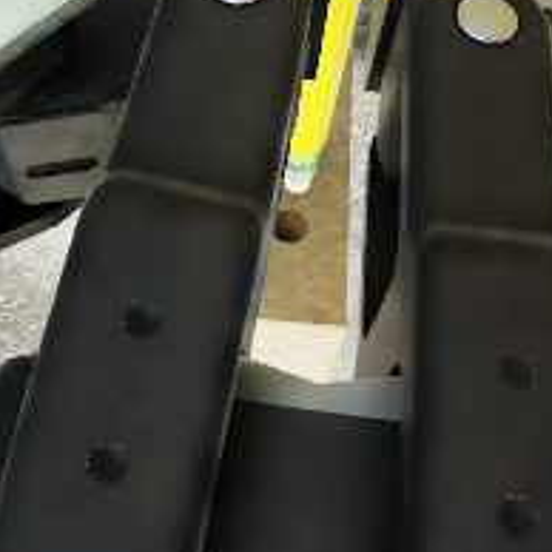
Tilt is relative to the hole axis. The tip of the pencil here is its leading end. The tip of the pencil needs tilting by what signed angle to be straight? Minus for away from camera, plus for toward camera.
+11°
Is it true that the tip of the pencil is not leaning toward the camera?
Yes
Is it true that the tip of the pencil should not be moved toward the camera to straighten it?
No
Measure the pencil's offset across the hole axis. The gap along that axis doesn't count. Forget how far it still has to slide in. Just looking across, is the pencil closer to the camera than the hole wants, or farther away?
farther away
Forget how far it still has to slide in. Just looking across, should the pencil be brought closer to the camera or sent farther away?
closer
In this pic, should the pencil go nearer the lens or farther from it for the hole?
Nearer
